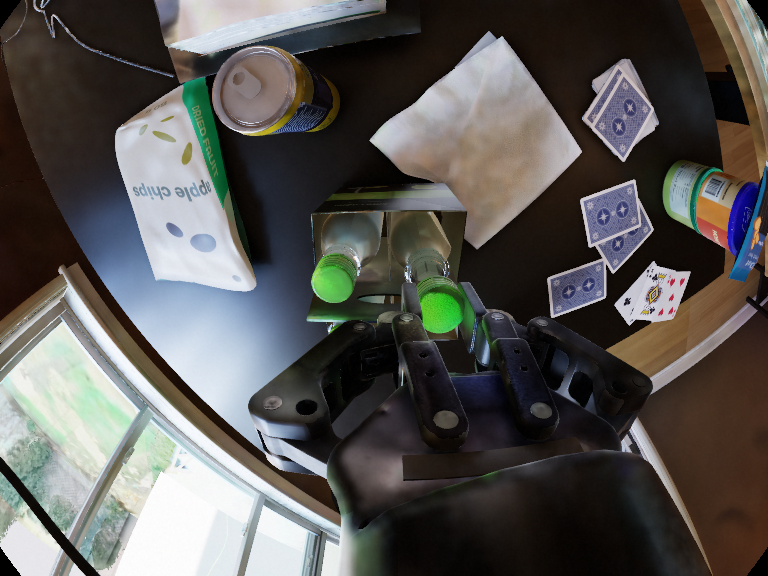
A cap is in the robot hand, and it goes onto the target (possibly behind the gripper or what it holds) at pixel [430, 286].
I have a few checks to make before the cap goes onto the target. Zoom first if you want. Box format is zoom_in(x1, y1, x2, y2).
zoom_in(390, 240, 490, 340)
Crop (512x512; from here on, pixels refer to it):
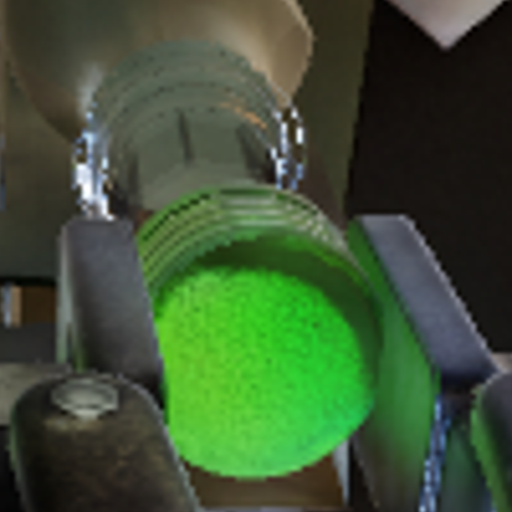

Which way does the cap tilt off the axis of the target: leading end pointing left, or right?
left

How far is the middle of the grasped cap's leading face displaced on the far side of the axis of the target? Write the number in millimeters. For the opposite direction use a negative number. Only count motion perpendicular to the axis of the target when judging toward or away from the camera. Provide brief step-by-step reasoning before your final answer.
Leading end at (234, 298), target at (206, 239)
Gap along the axis ≈ 15.2 mm
Pushed straight on, it lands at (219, 230)
Its miss has a component of 5.8 px closer to the camera
Scale that way ≈ 7.8 px/mm
Offset = 5.8 / 7.8 = 0.7 mm
Final answer: -0.7

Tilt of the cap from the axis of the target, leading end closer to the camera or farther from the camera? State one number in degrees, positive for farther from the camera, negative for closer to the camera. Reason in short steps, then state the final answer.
Leading end at (234, 298)
10 mm back along its center line: (250, 334)
If it were straight, that would be at (245, 348)
The difference has a component of 12.5 px closer to the camera
At about 8.52 px/mm, that's 12.5 / 8.52 = 1.5 mm
Its back end leans asin(1.5 / 10) = 9° that way, so its leading end points farther from the camera
Final answer: 9
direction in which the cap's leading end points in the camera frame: [-0.01, -0.32, 0.95]
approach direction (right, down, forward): [0.03, -0.47, 0.88]
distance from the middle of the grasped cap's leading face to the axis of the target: 1.8 mm
